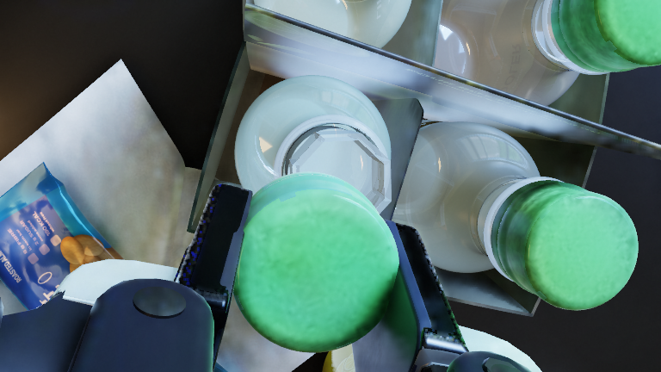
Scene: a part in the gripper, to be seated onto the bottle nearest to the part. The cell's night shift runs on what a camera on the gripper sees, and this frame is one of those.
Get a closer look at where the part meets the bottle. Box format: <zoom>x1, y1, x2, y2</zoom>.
<zoom>170, 12, 530, 372</zoom>
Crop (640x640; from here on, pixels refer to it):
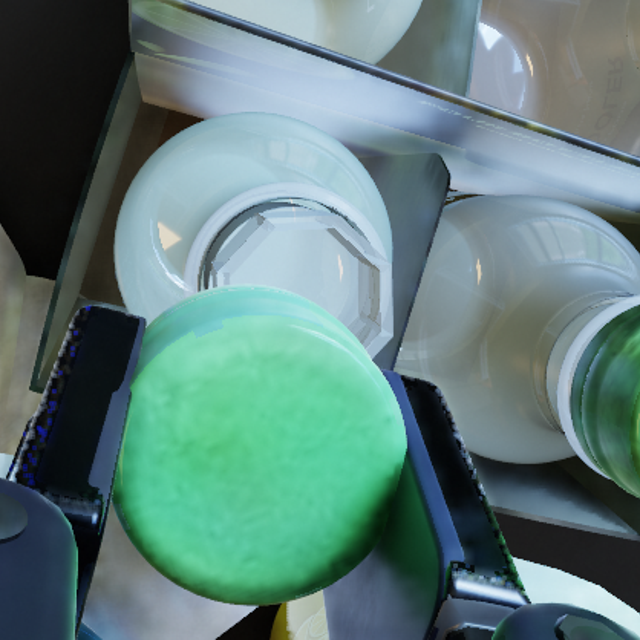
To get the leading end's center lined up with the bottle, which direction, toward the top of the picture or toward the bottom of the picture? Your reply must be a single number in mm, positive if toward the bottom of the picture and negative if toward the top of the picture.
-9
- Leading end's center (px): (244, 414)
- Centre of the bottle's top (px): (306, 305)
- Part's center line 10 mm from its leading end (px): (253, 441)
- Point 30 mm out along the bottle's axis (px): (354, 354)
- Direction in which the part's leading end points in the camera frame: [-0.11, -0.14, 0.98]
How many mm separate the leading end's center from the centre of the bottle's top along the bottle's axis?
Can't tell exactly when looking along the axis: about 3 to 16 mm. A side view would help.
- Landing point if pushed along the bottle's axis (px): (235, 385)
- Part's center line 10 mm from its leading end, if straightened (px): (253, 441)
